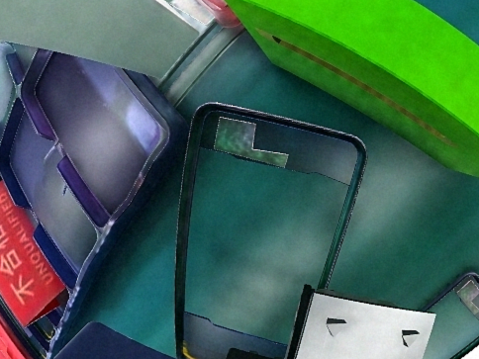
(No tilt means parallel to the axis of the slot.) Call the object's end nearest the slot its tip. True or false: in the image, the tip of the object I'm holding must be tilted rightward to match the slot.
True
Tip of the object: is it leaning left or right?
Left.
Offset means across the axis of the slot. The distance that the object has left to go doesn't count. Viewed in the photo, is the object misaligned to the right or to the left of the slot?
Left
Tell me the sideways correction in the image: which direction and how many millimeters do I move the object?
Right, 20.3 mm
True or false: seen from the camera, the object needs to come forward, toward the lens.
True
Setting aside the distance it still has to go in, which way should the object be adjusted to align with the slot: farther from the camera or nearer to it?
Nearer
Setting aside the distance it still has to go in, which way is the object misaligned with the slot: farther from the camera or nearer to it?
Farther
